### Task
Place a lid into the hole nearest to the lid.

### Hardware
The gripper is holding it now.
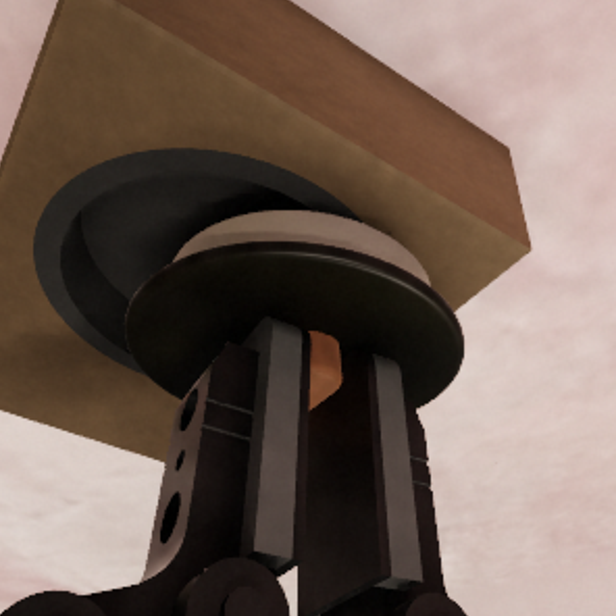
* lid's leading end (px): (301, 298)
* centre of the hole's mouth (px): (217, 295)
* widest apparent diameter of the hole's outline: 313 px
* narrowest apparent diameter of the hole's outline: 203 px
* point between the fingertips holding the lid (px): (304, 402)
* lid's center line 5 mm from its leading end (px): (299, 320)
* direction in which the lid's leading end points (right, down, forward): [0.03, -0.80, 0.59]
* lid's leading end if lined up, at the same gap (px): (214, 310)
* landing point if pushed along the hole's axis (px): (303, 282)
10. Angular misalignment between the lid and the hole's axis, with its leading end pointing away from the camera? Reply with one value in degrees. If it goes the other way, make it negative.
-6
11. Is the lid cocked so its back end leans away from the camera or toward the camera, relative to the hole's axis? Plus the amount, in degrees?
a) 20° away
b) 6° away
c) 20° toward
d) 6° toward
b
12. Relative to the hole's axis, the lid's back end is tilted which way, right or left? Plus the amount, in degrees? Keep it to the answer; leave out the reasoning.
1° right
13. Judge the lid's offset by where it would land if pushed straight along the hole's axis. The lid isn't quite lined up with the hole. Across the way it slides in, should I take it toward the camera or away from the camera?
away
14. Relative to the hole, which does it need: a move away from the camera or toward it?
away
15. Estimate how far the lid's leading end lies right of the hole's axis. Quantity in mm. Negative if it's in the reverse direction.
15.9
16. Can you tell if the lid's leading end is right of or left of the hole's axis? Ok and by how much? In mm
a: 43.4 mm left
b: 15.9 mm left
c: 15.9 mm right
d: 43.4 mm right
c
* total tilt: 6°
